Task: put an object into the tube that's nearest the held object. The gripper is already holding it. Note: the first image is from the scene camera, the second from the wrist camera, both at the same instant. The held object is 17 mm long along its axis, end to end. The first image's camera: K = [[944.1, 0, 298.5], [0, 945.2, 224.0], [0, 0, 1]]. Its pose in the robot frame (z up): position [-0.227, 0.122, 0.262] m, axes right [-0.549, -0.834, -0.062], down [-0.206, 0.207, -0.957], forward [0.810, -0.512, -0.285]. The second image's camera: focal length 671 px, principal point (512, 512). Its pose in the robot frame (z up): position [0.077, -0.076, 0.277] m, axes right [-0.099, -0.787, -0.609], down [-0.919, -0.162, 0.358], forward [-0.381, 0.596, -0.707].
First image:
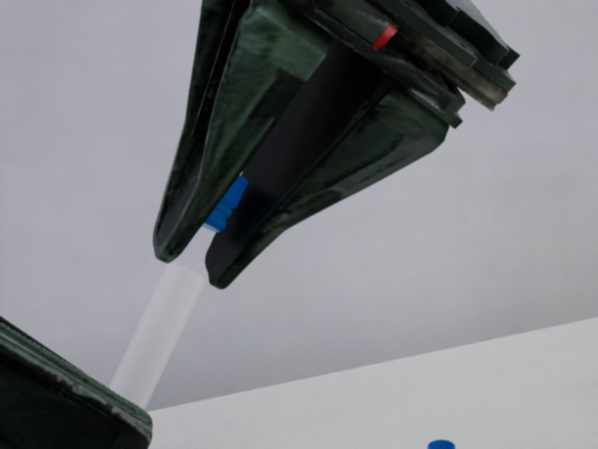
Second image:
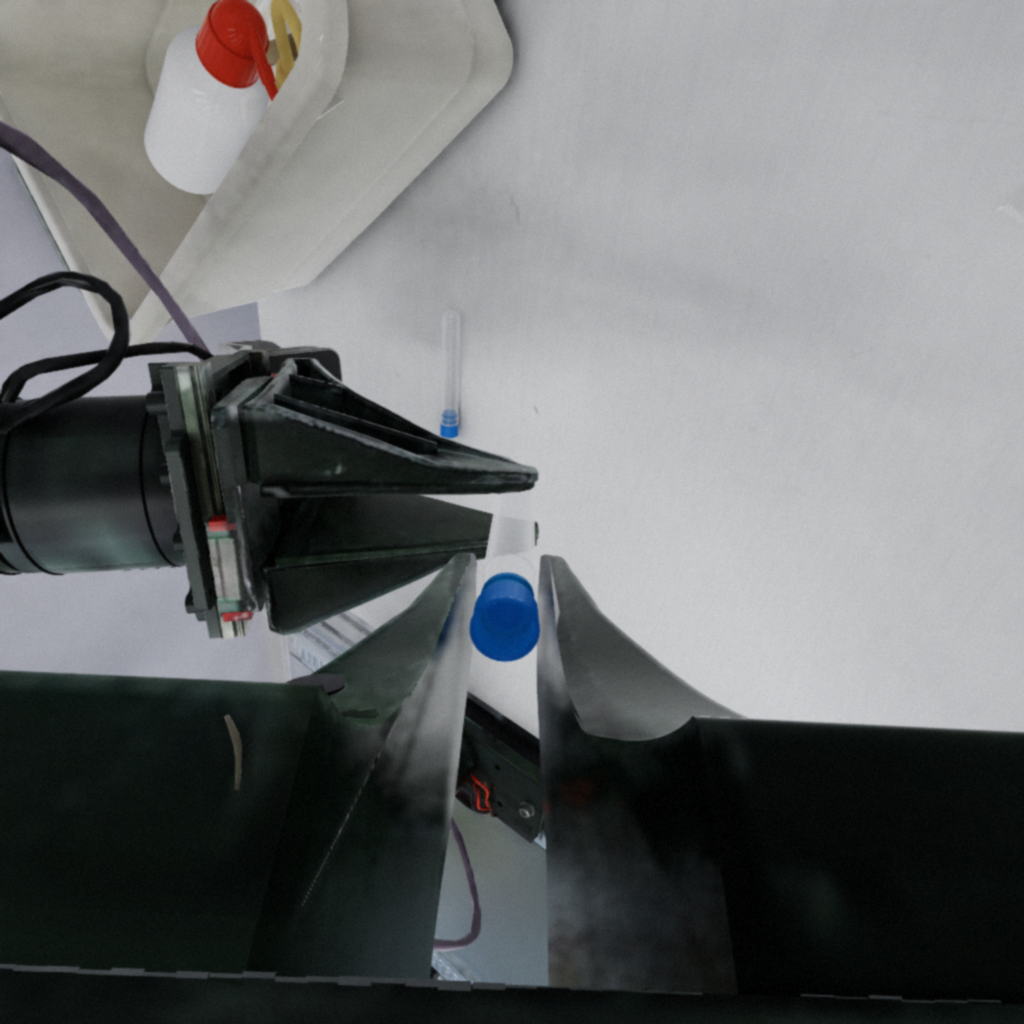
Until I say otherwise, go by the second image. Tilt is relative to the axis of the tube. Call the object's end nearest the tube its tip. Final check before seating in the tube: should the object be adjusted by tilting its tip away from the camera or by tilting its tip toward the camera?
It should be adjusted by tilting its tip 4° toward the camera.

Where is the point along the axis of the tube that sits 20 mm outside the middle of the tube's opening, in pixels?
(504, 621)

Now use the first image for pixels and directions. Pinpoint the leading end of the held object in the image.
(205, 225)

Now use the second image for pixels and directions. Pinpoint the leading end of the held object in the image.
(507, 594)

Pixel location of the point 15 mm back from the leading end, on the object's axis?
(504, 626)

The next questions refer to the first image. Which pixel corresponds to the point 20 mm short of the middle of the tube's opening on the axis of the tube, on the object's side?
(217, 205)

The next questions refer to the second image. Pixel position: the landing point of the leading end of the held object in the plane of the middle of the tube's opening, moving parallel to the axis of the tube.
(509, 567)

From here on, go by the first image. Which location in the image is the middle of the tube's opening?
(188, 268)

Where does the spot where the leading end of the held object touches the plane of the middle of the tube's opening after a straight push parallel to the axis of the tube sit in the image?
(185, 267)

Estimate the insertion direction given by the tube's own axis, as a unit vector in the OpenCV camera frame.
[-0.42, 0.90, -0.11]

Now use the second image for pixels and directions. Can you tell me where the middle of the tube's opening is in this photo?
(508, 577)

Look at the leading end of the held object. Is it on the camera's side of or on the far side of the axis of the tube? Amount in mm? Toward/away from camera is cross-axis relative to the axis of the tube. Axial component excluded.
camera's side, 3 mm

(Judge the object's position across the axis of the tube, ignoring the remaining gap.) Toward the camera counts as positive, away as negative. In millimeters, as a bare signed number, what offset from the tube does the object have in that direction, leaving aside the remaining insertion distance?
3
